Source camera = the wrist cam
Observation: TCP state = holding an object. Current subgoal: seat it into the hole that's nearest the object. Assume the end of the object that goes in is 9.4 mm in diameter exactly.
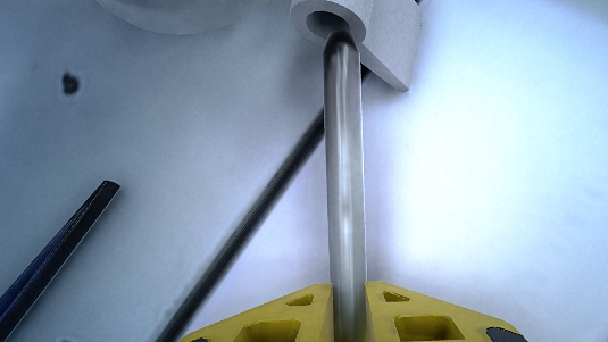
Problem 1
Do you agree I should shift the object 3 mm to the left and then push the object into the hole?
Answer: No. Tilt the object's tail end 14° to the left and 7° toward the viewer, pivoting on its leading end. Then make that move, and guide it straight in.
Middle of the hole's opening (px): [328, 26]
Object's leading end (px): [340, 34]
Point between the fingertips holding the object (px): [349, 298]
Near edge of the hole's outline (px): [330, 12]
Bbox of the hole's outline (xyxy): [305, 11, 350, 40]
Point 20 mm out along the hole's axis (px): [312, 100]
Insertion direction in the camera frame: [0.18, -0.97, 0.14]
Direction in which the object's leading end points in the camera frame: [-0.03, -1.00, -0.02]
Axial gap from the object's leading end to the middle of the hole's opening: 2 mm
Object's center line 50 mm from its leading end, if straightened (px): [300, 229]
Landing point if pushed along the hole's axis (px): [341, 29]
